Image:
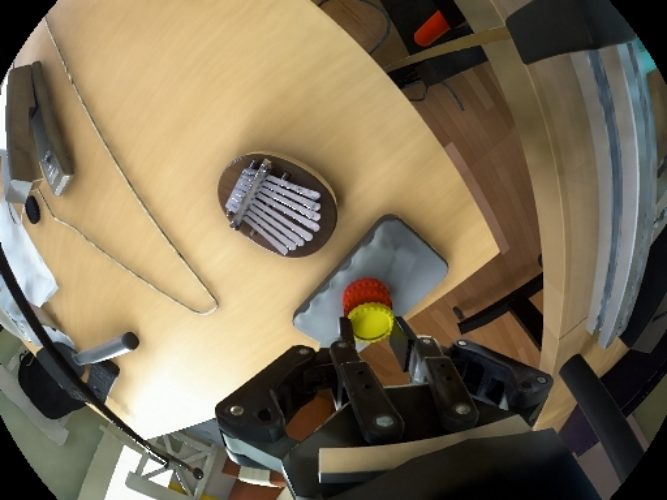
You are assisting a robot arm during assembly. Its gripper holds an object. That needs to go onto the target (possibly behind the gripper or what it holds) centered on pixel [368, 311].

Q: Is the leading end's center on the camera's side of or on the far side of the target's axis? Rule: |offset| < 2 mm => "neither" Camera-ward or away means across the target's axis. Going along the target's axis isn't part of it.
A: Far side

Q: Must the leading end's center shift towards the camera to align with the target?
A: Yes

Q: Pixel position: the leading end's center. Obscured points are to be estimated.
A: (370, 320)

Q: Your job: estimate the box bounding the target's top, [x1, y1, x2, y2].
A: [343, 291, 392, 329]

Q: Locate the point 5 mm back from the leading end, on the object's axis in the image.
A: (371, 325)

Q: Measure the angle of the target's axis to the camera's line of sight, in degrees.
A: 42°

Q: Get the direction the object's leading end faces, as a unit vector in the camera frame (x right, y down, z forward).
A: [-0.02, -0.45, 0.89]

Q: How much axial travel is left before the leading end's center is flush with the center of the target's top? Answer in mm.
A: 0.3 mm

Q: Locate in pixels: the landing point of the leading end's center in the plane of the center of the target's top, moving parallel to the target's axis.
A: (370, 320)
